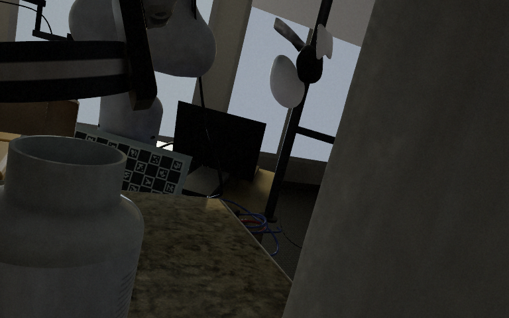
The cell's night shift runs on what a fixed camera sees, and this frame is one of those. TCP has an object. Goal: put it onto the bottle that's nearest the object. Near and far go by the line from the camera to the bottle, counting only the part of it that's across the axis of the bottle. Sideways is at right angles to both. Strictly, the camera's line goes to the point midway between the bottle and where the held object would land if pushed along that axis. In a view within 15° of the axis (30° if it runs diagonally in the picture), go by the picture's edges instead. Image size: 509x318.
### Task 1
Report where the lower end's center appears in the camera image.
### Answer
x=63, y=93
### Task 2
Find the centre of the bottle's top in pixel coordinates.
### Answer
x=72, y=149
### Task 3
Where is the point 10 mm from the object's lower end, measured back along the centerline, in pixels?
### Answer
x=57, y=59
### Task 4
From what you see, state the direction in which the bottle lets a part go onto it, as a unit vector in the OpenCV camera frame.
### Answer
[-0.24, 0.95, 0.19]
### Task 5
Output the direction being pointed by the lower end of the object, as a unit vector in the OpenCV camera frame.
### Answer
[0.03, 0.95, 0.30]
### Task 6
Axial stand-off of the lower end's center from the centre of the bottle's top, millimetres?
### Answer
15.6 mm
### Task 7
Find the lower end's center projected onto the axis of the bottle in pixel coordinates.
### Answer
x=79, y=98
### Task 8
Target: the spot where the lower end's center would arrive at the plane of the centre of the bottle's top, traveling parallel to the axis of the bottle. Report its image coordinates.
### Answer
x=57, y=143
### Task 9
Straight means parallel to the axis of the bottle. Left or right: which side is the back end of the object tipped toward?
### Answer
Left
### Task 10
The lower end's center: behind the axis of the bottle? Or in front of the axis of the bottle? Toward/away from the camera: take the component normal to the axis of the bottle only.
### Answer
behind
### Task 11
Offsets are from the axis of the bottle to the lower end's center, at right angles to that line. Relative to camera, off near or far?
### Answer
Far
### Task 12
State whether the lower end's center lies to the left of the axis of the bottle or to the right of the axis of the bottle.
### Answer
left
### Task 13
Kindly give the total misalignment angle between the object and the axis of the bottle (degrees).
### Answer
17 degrees
